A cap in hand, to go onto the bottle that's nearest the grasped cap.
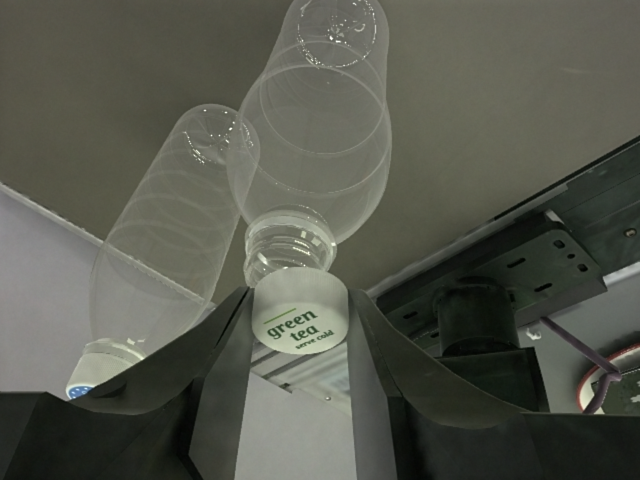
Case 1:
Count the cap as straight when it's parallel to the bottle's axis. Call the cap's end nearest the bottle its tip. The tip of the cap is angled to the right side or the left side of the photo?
It is angled to the left side.
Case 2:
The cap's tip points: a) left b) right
a
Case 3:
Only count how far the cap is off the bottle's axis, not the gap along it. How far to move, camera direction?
2 mm toward the camera.
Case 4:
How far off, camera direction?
2 mm too far from the camera.
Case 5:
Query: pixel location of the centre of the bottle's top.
(282, 283)
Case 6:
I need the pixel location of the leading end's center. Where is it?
(301, 297)
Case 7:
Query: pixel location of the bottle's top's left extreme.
(244, 275)
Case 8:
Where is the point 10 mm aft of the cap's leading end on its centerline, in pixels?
(300, 323)
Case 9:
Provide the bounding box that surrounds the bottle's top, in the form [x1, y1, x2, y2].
[245, 257, 320, 306]
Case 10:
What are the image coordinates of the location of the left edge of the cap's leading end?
(253, 292)
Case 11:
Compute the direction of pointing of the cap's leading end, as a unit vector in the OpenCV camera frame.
[0.00, -0.72, 0.70]
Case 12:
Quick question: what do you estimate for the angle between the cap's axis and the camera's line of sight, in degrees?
53°
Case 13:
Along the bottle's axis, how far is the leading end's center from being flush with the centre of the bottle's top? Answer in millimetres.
3 mm
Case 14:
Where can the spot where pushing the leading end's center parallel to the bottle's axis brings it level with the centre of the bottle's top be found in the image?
(302, 290)
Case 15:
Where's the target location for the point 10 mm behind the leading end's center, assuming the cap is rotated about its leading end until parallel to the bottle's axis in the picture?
(296, 323)
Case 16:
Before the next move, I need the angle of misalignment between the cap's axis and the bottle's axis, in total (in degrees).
7°
